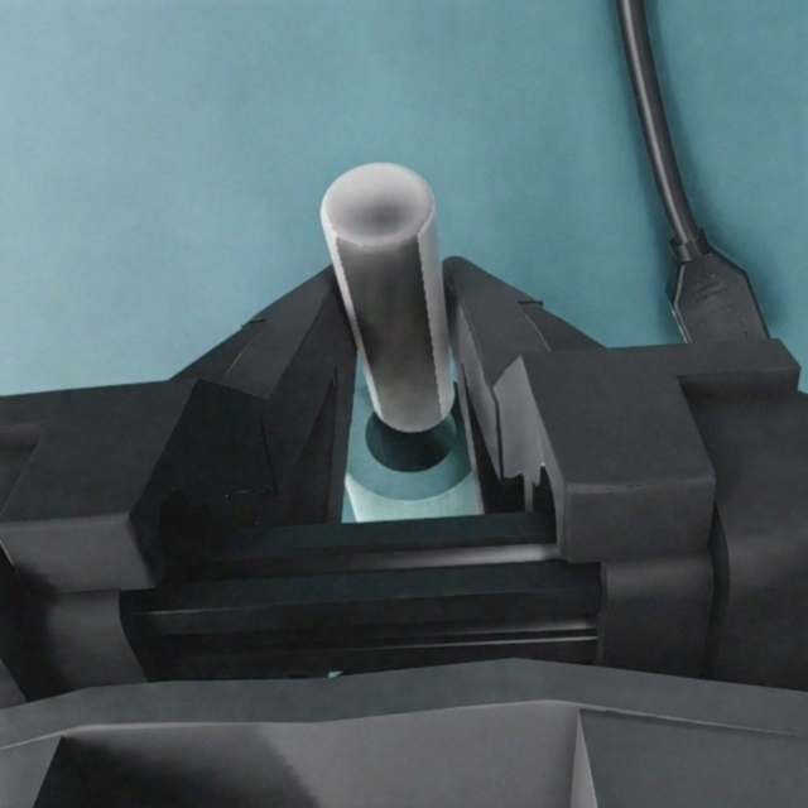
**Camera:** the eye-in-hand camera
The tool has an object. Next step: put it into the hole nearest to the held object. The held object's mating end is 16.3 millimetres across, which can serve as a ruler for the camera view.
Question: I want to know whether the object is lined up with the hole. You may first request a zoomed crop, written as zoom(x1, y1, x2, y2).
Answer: zoom(230, 130, 650, 550)
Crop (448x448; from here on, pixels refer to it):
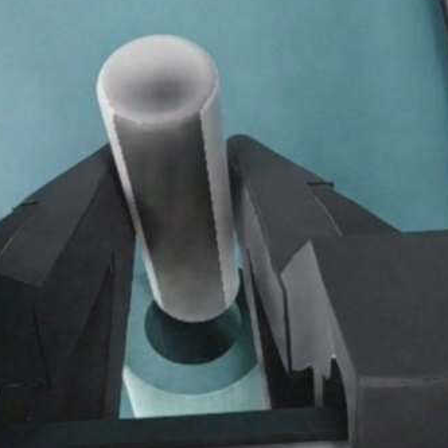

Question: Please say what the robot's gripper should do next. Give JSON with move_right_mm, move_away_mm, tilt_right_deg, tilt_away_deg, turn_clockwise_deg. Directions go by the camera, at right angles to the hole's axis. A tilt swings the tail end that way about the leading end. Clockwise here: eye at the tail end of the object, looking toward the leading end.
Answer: {"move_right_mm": -1.5, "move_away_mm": -6.7, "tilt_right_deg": 2, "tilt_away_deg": 3, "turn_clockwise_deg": 0}
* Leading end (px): (196, 286)
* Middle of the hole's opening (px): (192, 322)
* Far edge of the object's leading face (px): (191, 250)
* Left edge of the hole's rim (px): (144, 328)
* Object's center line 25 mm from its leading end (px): (183, 214)
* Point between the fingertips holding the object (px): (183, 190)
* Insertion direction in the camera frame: [0.07, 0.51, 0.86]
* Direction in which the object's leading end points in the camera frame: [0.09, 0.46, 0.88]
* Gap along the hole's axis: 1.3 mm
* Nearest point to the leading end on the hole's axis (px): (191, 318)
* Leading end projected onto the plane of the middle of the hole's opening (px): (196, 290)
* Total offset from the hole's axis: 6.8 mm
